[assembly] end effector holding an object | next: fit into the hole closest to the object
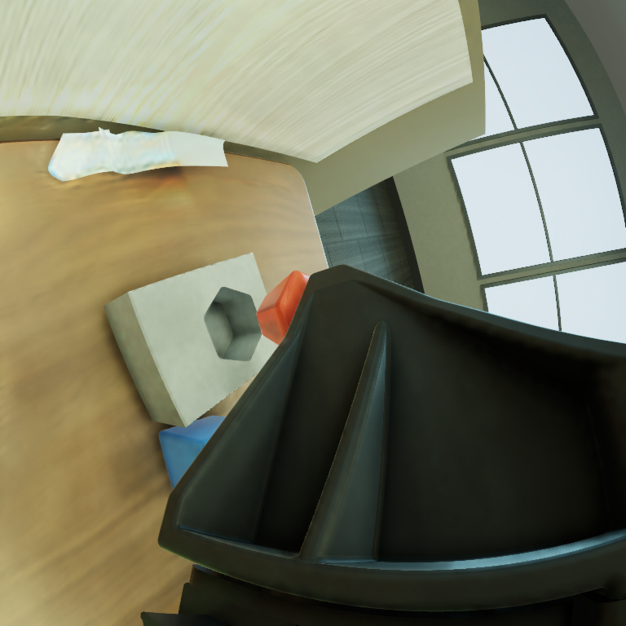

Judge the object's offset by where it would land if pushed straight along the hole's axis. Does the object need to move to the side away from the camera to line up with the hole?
Yes
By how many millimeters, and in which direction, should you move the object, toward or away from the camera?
2.5 mm away from the camera
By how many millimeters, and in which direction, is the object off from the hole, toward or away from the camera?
2.5 mm toward the camera
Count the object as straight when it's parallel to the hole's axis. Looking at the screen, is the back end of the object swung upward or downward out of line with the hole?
downward
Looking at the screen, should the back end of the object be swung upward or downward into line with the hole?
upward
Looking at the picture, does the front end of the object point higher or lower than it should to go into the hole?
higher
